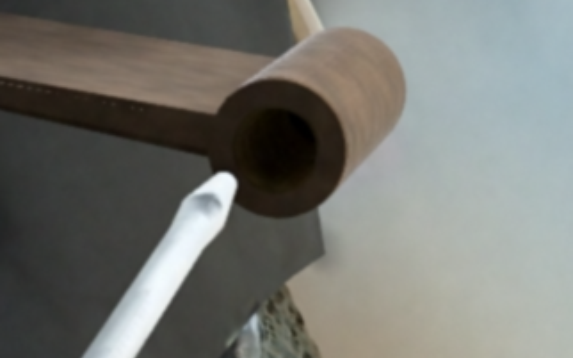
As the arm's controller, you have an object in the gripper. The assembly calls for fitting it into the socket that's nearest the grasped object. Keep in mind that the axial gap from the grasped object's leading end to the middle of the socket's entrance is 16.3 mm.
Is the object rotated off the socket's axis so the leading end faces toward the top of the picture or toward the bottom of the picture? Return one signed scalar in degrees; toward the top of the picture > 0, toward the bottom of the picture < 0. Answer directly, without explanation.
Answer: 6
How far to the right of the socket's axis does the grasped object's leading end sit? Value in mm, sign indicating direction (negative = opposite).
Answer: -2.5
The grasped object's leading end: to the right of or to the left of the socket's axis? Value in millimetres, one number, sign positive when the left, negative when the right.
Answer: 2.5
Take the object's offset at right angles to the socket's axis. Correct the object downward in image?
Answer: No
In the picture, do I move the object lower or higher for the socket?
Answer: Move it higher in the picture.
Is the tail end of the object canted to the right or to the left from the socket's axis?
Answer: Right
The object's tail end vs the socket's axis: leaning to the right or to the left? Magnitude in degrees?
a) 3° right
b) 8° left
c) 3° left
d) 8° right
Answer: a
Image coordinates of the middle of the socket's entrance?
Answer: [275, 149]
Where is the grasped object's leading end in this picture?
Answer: [224, 184]
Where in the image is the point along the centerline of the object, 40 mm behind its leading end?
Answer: [144, 308]
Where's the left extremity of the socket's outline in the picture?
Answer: [235, 146]
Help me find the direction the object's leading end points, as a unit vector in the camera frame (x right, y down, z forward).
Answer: [0.32, -0.42, 0.85]
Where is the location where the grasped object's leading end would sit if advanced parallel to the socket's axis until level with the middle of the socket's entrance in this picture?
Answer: [256, 156]
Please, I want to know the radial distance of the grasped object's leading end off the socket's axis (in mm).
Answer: 2.7 mm
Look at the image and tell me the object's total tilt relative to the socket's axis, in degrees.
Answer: 7°
